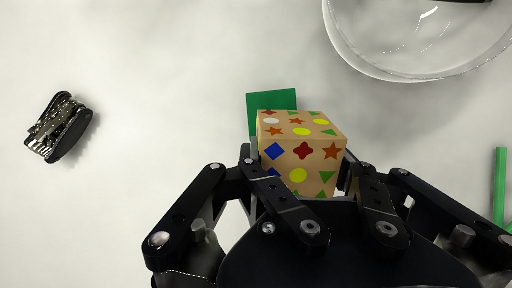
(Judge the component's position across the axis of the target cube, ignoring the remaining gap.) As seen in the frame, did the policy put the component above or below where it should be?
Below
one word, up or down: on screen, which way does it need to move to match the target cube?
up
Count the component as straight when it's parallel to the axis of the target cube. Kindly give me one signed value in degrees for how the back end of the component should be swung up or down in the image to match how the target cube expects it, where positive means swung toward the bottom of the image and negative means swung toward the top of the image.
-23°
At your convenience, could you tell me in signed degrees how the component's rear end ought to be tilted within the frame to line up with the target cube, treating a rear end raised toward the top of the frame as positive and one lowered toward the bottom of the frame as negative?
+23°
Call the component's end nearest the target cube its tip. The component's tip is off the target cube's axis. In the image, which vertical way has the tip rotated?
Up
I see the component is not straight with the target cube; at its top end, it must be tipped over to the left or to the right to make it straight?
It must be tipped to the left.
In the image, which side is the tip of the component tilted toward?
Left
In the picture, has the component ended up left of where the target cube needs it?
No
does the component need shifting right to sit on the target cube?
no
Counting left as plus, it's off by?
-14 mm
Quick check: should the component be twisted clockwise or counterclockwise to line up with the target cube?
counterclockwise
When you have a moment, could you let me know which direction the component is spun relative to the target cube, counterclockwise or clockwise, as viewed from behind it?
Clockwise
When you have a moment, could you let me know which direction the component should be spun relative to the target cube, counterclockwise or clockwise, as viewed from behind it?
Counterclockwise
